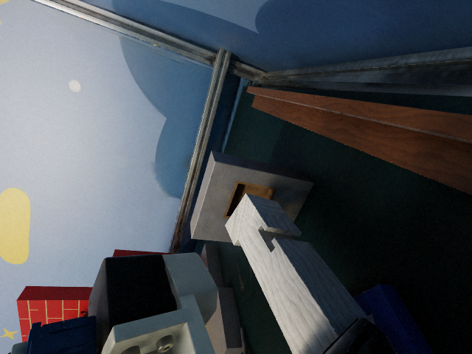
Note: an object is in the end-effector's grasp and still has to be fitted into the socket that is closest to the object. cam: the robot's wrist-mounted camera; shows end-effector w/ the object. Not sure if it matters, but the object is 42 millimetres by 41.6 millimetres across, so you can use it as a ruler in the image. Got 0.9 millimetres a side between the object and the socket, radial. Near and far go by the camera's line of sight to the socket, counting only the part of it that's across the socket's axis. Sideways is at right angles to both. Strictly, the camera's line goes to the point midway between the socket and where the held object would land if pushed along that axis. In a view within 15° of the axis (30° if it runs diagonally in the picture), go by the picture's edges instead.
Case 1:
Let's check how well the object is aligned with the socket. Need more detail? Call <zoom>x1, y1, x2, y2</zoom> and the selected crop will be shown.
<zoom>180, 140, 390, 350</zoom>
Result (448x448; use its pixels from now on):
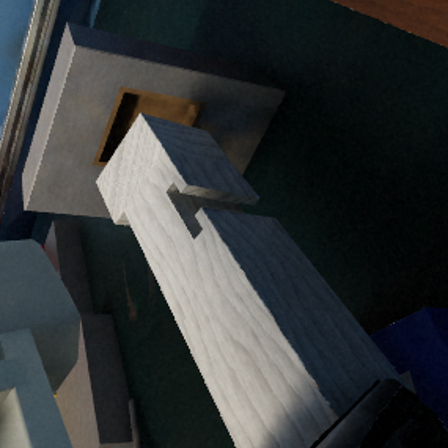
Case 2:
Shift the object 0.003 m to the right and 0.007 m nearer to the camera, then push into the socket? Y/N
No. That move goes the wrong way. Swing the object's tail end 5 degrees to the left and 9 degrees nearer to the camera, pivoting on its leading end. Turn it 11 degrees anticlockwise, as seen from its tail end. Shift the object 0.003 m to the right and 0.007 m further from the camera. Then push it straight in.
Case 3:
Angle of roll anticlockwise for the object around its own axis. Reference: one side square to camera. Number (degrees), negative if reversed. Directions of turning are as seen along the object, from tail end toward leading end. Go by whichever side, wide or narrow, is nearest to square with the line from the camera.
34
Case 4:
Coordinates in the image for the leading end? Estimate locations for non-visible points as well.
(152, 155)
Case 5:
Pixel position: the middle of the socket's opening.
(149, 134)
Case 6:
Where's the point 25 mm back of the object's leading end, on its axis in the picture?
(175, 193)
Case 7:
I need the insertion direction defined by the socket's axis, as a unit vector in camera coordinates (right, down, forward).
[-0.21, -0.46, 0.86]
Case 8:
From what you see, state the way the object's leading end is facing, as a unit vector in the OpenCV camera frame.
[-0.35, -0.54, 0.77]
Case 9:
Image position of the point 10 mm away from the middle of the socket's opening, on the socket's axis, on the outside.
(154, 145)
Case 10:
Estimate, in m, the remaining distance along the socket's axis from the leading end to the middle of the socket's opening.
0.025 m
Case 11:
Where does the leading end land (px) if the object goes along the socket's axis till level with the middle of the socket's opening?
(139, 126)
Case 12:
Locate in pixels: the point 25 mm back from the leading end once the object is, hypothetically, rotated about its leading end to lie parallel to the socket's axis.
(168, 190)
